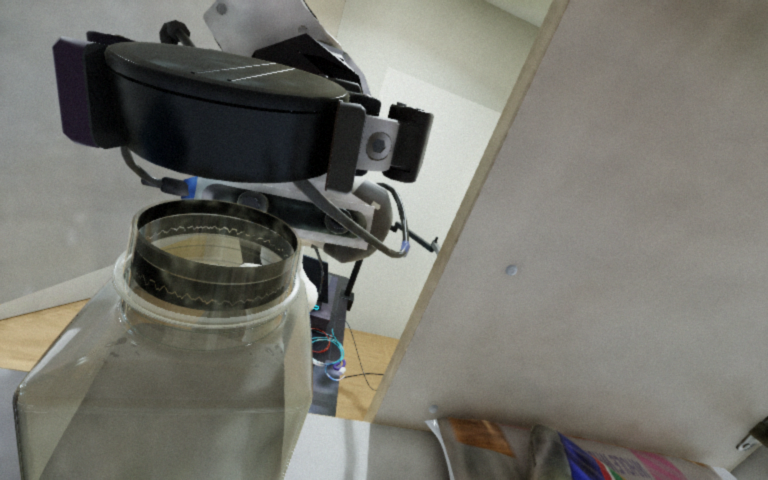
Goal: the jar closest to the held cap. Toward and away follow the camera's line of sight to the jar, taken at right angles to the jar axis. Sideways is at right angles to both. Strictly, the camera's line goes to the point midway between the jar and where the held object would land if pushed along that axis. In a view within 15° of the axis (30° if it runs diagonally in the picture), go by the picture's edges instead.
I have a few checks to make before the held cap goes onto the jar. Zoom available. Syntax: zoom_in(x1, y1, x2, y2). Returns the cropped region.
zoom_in(40, 10, 370, 340)
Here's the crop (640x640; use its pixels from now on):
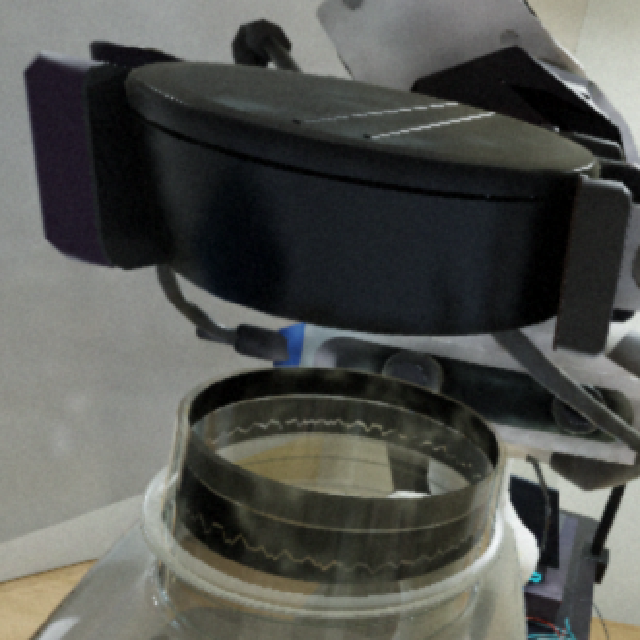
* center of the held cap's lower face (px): (395, 258)
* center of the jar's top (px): (361, 424)
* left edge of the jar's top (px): (181, 395)
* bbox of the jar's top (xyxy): [177, 365, 507, 504]
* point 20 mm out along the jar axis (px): (381, 310)
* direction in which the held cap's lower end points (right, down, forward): [-0.22, 0.83, 0.51]
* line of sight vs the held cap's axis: 72 degrees
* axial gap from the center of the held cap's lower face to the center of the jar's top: 29.0 mm
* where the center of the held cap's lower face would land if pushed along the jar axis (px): (363, 432)
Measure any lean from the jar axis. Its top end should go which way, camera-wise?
Away from the camera.
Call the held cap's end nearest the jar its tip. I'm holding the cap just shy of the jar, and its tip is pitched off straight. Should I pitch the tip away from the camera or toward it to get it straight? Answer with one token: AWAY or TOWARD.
TOWARD
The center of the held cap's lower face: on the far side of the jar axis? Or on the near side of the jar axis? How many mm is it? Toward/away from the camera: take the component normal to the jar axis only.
near side, 2.8 mm
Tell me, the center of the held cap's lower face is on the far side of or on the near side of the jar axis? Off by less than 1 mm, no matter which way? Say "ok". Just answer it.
near side
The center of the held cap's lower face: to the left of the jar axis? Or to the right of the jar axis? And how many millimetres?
right, 0.6 mm
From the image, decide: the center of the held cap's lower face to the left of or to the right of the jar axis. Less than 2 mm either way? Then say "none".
none
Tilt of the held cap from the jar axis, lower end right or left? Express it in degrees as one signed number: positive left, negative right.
-9
